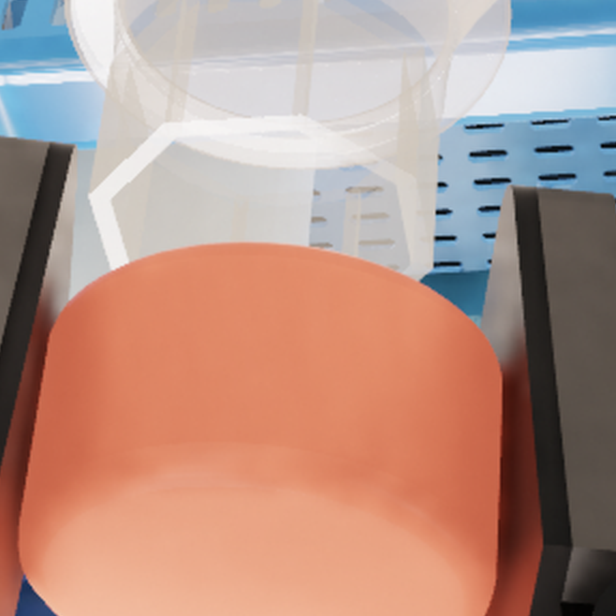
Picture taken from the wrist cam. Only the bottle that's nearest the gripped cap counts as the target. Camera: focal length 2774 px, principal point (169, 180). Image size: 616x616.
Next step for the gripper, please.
Swing the gripped cap's tail end 6.9° toward the viewer, pivoting on its leading end. Shift the gripped cap 1.7 mm to the left and 3.2 mm away from the viewer. Then push it straight on.
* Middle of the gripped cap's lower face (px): (275, 358)
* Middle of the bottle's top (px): (261, 234)
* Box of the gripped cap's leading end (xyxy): [51, 229, 503, 472]
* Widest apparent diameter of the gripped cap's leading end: 453 px
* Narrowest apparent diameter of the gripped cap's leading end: 239 px
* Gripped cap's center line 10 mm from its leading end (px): (262, 494)
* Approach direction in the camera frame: [0.10, -0.73, 0.67]
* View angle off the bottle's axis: 48.7°
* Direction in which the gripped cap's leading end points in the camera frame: [0.10, -0.81, 0.58]
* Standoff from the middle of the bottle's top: 13.4 mm
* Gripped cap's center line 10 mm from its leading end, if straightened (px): (264, 484)
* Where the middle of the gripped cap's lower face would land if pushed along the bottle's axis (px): (289, 205)
